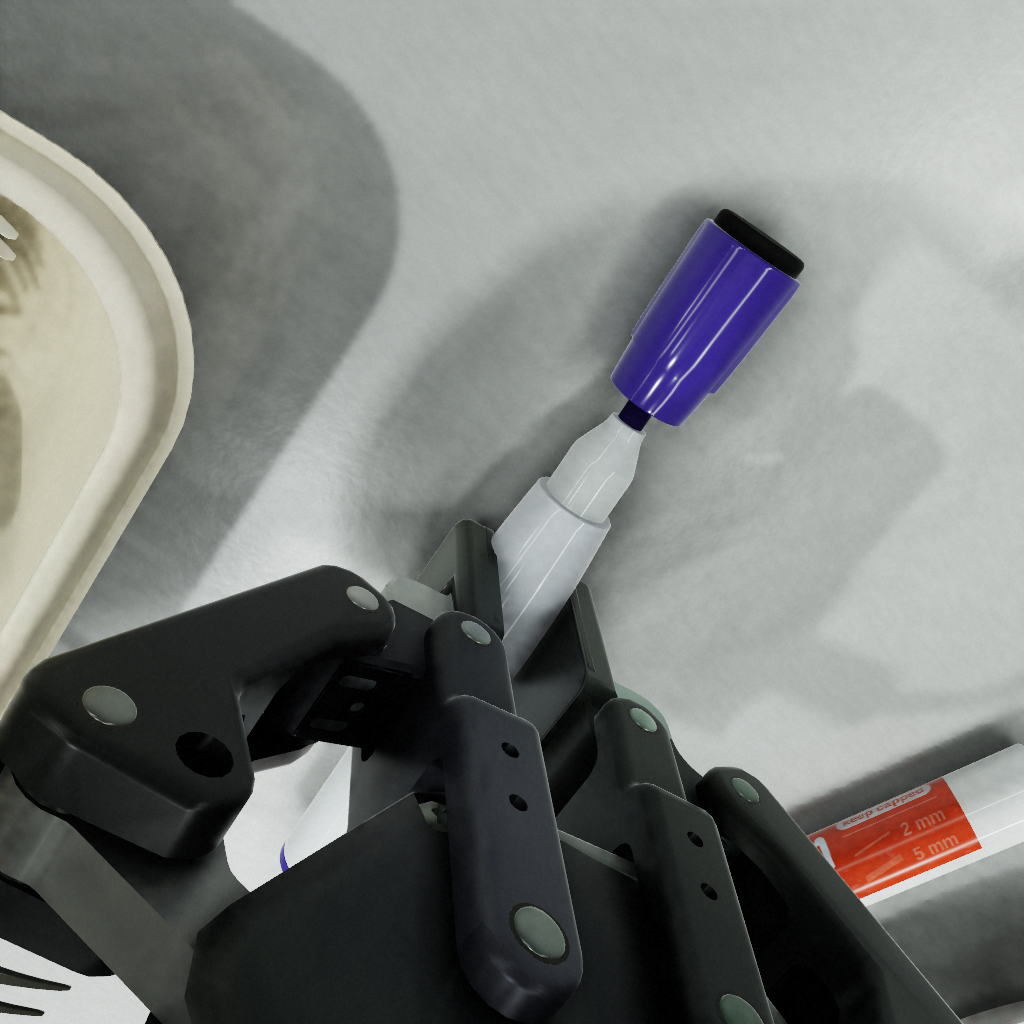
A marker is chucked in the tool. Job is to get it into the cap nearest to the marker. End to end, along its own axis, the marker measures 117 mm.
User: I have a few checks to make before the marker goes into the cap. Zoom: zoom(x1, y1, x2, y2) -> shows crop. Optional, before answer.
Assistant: zoom(510, 310, 740, 540)
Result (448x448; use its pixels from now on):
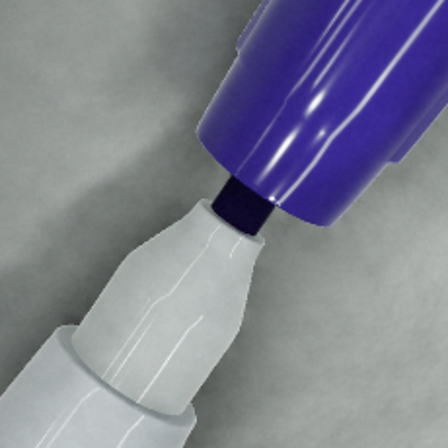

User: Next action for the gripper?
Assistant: It's lined up and straight, so push it straight in.
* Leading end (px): [261, 177]
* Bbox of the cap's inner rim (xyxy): [204, 134, 323, 221]
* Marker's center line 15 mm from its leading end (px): [165, 316]
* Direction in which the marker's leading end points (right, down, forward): [0.53, -0.79, -0.32]
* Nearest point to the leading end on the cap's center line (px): [263, 178]
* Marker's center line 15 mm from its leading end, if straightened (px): [163, 313]
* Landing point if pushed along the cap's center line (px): [262, 176]
